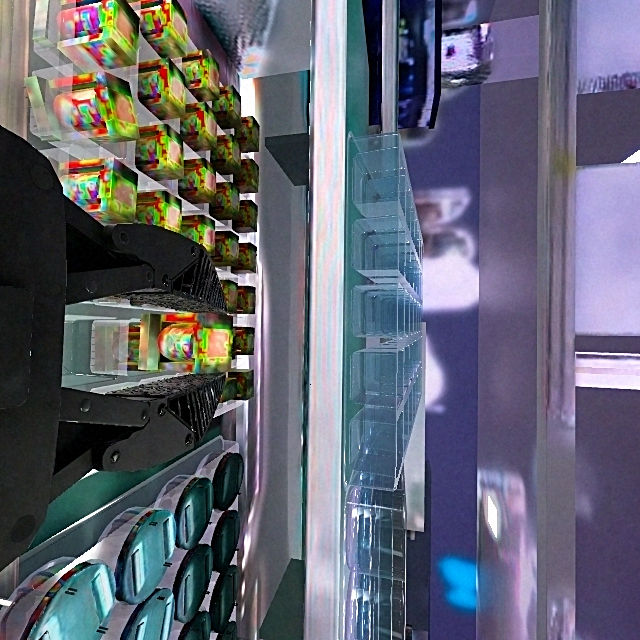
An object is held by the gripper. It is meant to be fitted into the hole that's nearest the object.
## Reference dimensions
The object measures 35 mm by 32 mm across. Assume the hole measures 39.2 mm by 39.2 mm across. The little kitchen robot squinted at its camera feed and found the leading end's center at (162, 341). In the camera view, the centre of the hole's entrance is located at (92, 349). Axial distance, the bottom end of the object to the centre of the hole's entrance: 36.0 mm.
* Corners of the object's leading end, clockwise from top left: (139, 319), (185, 322), (183, 361), (137, 363)
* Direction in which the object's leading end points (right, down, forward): [-0.84, 0.02, 0.55]
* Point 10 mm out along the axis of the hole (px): (106, 350)
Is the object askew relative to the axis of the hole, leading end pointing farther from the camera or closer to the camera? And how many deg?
21 degrees farther
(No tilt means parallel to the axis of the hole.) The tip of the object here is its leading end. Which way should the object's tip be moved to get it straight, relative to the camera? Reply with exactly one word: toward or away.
toward
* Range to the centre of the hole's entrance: 25.0 cm
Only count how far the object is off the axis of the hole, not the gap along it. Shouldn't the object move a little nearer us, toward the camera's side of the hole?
Yes
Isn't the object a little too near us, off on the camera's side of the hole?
No
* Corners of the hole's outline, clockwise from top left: (62, 314), (119, 317), (117, 379), (59, 388)
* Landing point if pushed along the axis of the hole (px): (114, 340)
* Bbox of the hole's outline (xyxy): [59, 314, 119, 388]
